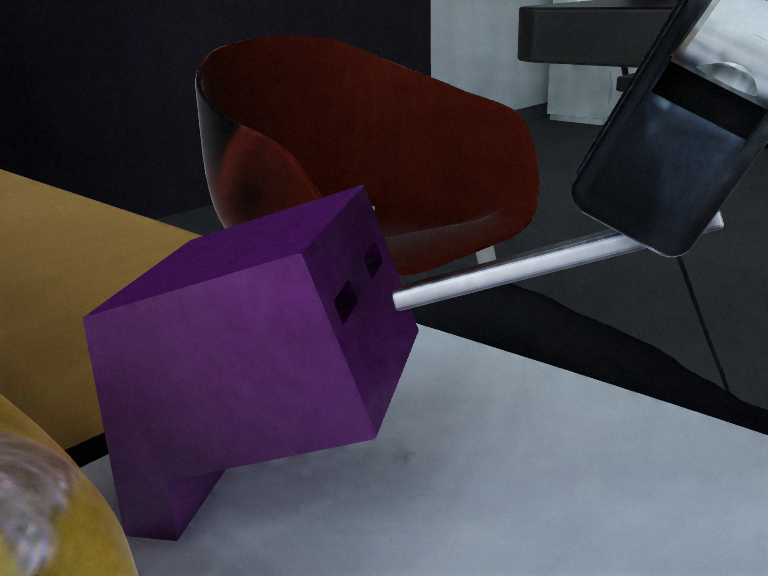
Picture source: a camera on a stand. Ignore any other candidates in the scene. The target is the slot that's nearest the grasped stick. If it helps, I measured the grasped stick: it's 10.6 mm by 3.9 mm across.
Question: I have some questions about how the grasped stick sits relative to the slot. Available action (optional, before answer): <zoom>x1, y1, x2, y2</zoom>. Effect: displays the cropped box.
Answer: <zoom>300, 100, 660, 460</zoom>
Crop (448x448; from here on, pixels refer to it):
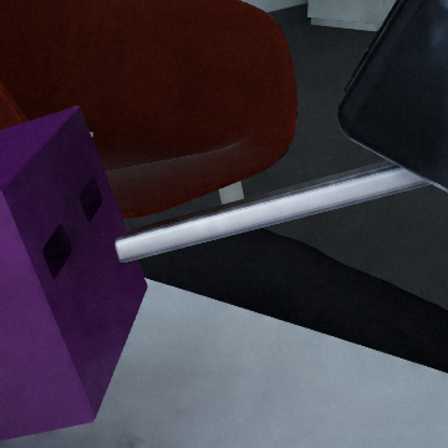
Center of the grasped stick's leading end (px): (124, 246)
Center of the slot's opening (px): (57, 250)
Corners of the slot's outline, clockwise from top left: (61, 221), (72, 250), (53, 281), (41, 250)
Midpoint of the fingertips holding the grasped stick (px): (401, 144)
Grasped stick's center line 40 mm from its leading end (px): (383, 178)
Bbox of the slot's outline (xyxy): [41, 221, 72, 281]
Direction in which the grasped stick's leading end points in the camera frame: [-0.91, 0.24, 0.33]
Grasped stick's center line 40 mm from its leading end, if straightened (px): (383, 177)
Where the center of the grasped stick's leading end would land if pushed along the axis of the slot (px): (62, 262)
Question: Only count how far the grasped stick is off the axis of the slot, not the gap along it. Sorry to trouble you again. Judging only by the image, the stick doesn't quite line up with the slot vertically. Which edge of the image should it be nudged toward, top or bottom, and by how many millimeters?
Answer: Top, 2.0 mm
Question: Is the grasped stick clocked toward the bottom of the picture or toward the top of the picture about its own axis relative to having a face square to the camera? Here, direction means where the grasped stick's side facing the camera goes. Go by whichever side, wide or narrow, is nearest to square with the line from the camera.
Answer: Down
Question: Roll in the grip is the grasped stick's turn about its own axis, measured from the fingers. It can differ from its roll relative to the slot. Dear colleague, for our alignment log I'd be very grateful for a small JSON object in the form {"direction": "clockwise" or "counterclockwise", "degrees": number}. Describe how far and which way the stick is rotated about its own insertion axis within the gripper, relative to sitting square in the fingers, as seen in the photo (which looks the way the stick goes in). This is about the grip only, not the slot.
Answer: {"direction": "clockwise", "degrees": 5}
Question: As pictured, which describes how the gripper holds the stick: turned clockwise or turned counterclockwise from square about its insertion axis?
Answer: It's held turned clockwise from square.
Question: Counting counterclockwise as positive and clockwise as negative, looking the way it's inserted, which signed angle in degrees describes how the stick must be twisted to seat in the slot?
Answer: 13°
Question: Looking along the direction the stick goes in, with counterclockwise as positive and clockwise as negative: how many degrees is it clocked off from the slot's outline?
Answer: -13°
